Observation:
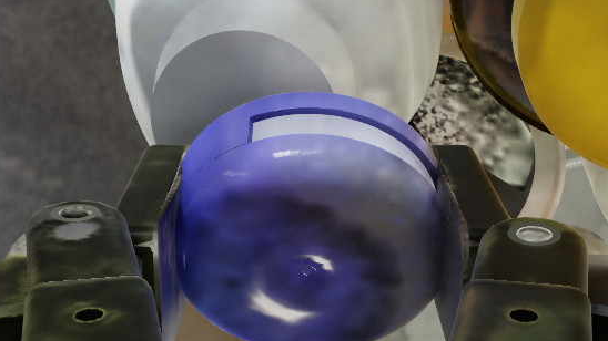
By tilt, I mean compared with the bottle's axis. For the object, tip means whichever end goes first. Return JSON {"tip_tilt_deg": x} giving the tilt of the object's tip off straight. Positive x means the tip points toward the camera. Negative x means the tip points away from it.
{"tip_tilt_deg": 15}
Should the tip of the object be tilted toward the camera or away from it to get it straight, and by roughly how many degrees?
Away from the camera, 15°
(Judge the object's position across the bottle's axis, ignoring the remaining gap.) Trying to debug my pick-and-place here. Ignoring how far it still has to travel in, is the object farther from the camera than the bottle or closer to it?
Farther
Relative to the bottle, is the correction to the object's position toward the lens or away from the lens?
Toward the lens
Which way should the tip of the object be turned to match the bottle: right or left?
Right
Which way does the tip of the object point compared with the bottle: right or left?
Left
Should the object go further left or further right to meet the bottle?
left
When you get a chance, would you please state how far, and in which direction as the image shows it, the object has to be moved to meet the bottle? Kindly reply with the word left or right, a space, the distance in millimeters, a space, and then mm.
left 13.1 mm
